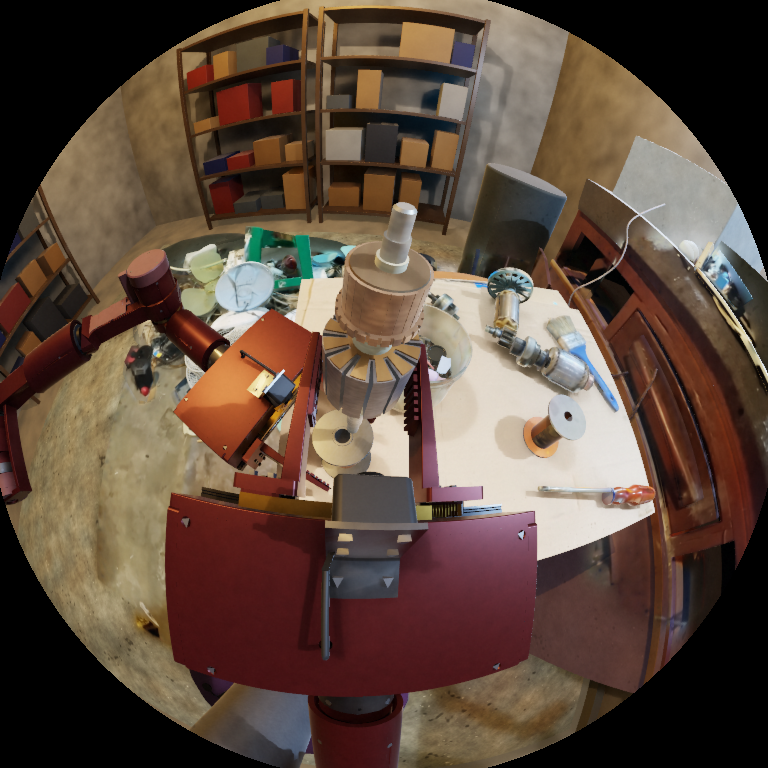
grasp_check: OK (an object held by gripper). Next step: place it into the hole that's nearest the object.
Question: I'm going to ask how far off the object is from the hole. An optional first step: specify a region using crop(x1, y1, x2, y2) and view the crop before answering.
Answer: crop(310, 370, 410, 470)
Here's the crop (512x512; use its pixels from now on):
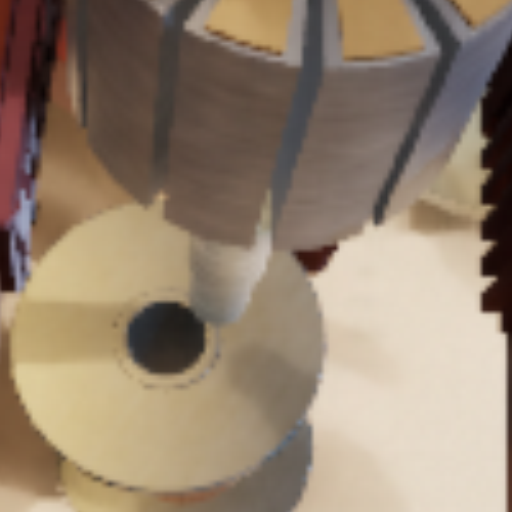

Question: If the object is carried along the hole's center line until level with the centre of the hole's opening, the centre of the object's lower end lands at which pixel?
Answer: (219, 332)

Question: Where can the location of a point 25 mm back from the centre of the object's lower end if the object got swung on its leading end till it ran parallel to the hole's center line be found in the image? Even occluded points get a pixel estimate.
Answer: (213, 233)

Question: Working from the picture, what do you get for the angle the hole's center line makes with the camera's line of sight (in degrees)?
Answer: 22 degrees

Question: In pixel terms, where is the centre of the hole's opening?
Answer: (166, 337)

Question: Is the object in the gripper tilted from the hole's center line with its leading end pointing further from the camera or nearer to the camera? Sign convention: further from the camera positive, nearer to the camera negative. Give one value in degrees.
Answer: 4

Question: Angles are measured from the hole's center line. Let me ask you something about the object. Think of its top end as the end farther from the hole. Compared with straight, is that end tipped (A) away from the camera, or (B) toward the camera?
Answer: B

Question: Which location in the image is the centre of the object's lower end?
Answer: (217, 299)

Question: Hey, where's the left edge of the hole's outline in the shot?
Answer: (127, 341)

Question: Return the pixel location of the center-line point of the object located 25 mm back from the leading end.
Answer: (229, 242)

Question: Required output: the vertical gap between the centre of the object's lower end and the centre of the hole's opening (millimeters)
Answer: 14.9 mm
